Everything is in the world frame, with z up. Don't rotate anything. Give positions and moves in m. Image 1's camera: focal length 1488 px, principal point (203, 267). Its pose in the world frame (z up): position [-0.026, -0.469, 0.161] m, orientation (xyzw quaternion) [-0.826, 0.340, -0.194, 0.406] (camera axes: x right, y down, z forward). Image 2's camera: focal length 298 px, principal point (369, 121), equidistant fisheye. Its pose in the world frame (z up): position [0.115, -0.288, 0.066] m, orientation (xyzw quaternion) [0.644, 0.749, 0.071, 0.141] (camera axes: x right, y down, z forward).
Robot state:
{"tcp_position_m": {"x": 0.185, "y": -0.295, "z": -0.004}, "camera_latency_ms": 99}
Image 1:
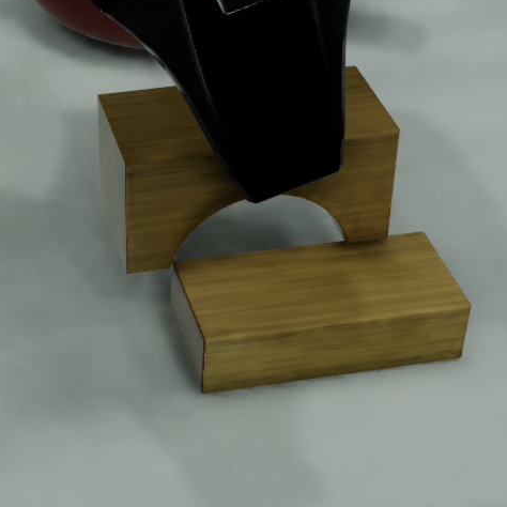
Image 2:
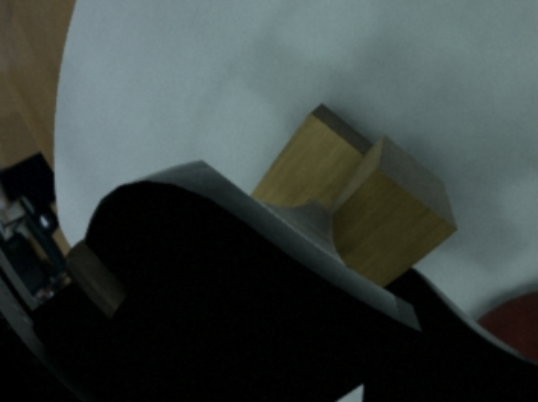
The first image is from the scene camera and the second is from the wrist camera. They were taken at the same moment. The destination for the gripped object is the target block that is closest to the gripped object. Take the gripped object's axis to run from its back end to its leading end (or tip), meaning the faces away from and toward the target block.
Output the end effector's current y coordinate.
-0.295
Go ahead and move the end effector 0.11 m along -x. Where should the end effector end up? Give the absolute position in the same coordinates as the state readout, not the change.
{"x": 0.075, "y": -0.295, "z": -0.004}
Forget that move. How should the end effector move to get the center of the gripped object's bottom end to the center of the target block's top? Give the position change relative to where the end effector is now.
{"x": -0.004, "y": -0.026, "z": -0.001}
